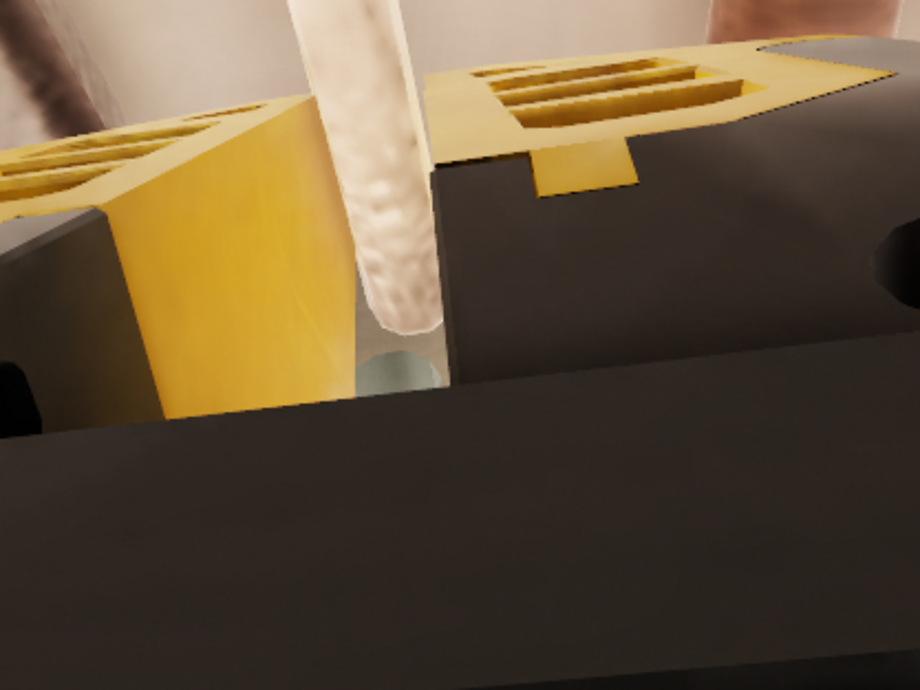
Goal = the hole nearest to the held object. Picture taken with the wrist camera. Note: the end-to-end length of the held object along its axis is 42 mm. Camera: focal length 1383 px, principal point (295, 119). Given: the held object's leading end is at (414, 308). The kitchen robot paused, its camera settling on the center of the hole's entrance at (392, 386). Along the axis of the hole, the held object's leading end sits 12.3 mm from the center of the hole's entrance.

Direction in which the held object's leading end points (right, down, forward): [0.20, 0.73, 0.65]
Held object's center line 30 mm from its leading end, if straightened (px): (351, 32)
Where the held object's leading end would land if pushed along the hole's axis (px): (435, 401)
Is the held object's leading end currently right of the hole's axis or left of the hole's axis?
Right
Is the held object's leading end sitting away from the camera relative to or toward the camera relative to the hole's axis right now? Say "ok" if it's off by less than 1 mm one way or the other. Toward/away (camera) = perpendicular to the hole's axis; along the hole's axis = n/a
Toward
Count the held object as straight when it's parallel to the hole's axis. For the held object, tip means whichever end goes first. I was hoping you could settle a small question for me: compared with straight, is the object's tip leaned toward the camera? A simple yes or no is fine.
No
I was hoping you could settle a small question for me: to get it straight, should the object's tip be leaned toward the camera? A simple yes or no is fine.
Yes
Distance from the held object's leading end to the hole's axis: 4.9 mm
